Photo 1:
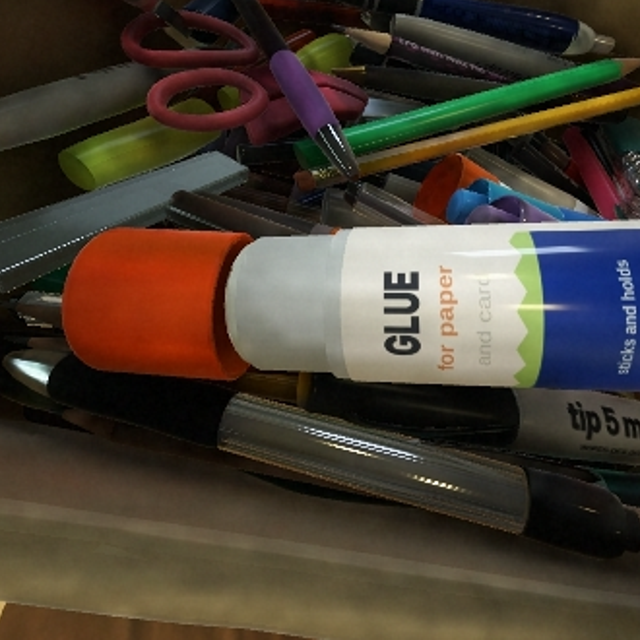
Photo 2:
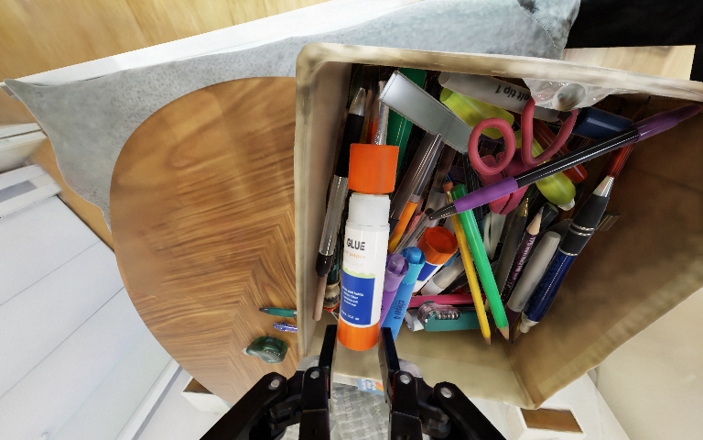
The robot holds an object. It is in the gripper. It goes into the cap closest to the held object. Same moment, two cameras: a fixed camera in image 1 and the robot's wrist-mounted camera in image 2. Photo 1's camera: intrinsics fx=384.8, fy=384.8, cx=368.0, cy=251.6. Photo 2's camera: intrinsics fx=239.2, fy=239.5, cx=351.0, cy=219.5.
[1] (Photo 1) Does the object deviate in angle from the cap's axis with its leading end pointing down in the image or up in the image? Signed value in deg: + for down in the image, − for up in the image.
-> 3

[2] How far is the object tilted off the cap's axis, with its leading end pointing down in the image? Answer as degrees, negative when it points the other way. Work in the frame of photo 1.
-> 3

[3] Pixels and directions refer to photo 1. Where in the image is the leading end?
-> [253, 302]

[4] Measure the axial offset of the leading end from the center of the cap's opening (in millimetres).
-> 2.4 mm

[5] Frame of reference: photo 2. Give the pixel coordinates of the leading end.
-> [370, 193]

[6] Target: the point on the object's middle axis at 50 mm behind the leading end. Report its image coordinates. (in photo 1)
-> [536, 295]

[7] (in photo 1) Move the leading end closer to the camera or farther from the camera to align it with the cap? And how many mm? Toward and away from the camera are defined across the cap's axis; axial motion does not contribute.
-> farther, 1.4 mm

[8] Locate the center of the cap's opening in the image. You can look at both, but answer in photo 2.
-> [370, 188]

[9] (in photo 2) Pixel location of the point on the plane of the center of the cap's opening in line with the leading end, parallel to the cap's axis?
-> [370, 189]

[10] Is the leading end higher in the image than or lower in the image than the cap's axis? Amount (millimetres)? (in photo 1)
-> higher, 0.6 mm

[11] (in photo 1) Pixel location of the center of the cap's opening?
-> [243, 304]

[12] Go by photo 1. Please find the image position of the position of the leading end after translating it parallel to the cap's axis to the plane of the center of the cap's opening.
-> [240, 301]

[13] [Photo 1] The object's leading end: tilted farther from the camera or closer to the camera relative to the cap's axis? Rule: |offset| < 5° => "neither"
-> farther

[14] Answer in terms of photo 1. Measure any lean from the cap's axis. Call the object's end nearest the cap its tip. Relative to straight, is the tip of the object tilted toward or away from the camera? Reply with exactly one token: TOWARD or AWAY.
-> AWAY

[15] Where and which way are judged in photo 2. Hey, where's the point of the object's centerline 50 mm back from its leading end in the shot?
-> [364, 273]

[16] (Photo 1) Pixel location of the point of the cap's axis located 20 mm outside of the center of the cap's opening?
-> [347, 308]

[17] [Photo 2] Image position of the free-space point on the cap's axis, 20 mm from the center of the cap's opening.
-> [368, 220]
